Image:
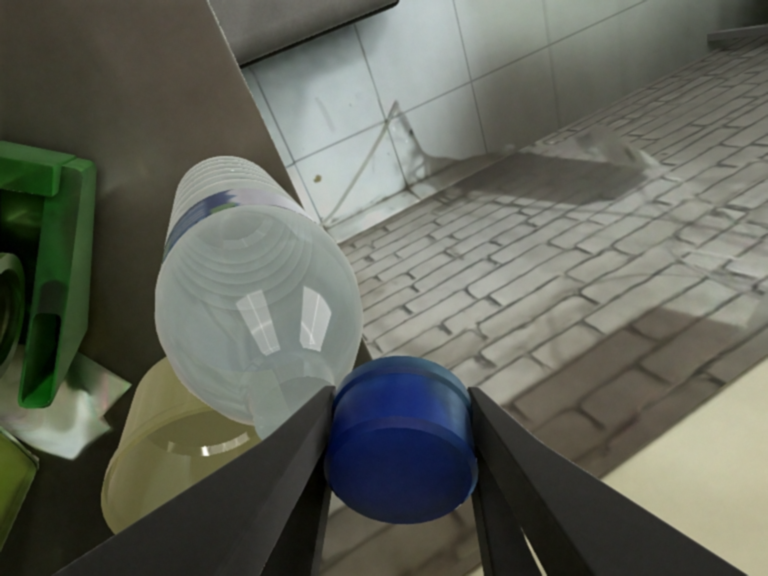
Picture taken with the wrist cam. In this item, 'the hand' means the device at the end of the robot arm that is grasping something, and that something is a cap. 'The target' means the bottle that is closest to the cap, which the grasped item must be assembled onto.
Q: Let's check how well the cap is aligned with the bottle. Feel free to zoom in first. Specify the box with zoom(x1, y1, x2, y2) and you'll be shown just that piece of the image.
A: zoom(150, 166, 560, 576)
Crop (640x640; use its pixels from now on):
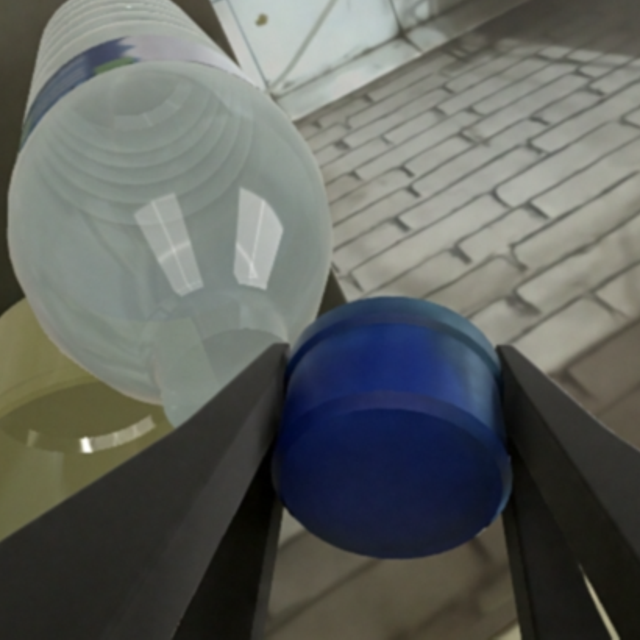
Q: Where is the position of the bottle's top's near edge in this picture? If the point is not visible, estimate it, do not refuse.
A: (205, 337)
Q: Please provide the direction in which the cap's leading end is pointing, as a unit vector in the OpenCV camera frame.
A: [0.06, -0.46, 0.88]
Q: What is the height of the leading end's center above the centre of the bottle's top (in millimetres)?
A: 24.0 mm
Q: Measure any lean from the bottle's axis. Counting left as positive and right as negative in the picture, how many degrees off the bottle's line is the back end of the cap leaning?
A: 25°
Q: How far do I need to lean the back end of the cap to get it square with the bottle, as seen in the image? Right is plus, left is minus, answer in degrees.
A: 25°
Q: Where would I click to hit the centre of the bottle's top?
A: (233, 387)
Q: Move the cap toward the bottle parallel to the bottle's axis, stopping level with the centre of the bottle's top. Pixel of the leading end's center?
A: (342, 307)
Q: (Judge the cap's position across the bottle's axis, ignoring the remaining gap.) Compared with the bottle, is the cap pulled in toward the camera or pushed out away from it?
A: Pulled in
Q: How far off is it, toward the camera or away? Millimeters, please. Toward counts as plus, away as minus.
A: +4.9 mm
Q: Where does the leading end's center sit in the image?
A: (393, 383)
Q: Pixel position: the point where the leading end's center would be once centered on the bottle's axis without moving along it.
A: (264, 481)
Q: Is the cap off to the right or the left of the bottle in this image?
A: The right
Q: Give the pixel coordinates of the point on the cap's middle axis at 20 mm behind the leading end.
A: (390, 489)
